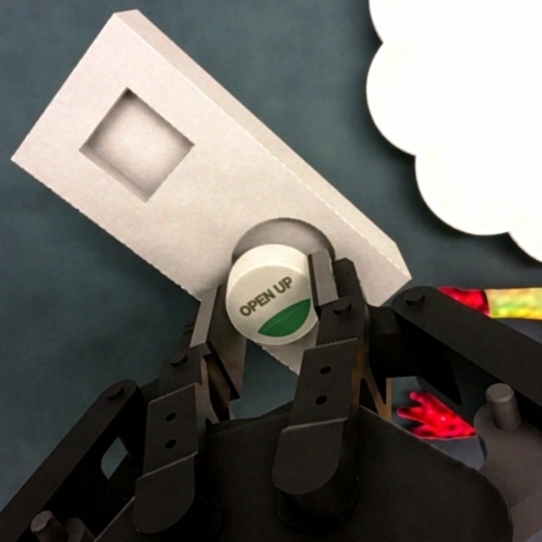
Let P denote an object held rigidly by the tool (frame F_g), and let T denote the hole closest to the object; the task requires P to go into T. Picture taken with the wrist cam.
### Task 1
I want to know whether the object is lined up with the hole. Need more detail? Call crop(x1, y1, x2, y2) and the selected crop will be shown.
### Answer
crop(160, 160, 380, 380)
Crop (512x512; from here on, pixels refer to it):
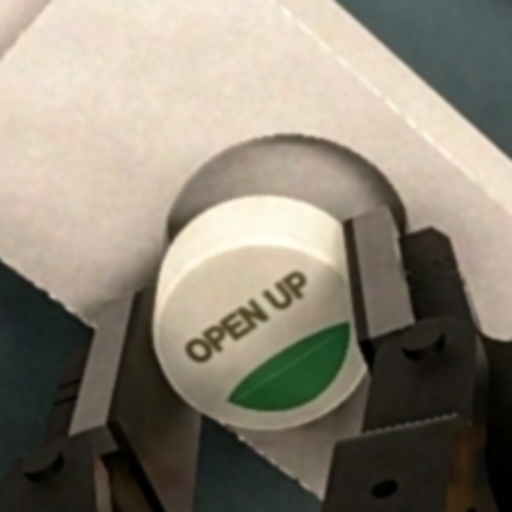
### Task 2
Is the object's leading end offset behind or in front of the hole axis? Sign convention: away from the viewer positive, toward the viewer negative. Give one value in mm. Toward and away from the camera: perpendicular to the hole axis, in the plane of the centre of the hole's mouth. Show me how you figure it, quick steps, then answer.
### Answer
Leading end at (265, 292), hole at (287, 250)
Gap along the axis ≈ 3.4 mm
Pushed straight in, it lands at (265, 282)
Its miss has a component of 31.5 px away from the viewer
Scale that way ≈ 5.96 px/mm
Offset = 31.5 / 5.96 = 5.3 mm
=> 5.3
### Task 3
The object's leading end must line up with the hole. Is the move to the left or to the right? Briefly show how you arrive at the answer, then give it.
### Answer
Leading end at (265, 292), hole at (287, 250)
Gap along the axis ≈ 3.4 mm
Pushed straight in, it lands at (265, 282)
Its miss has a component of 22.8 px to the left
Scale that way ≈ 6.69 px/mm
Offset = 22.8 / 6.69 = 3.4 mm
=> Right
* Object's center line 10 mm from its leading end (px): (263, 325)
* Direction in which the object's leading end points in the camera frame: [0.02, -0.44, 0.90]
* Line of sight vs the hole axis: 26°
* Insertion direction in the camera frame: [0.01, -0.45, 0.89]
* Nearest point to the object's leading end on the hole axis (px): (287, 260)
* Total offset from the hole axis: 6.3 mm
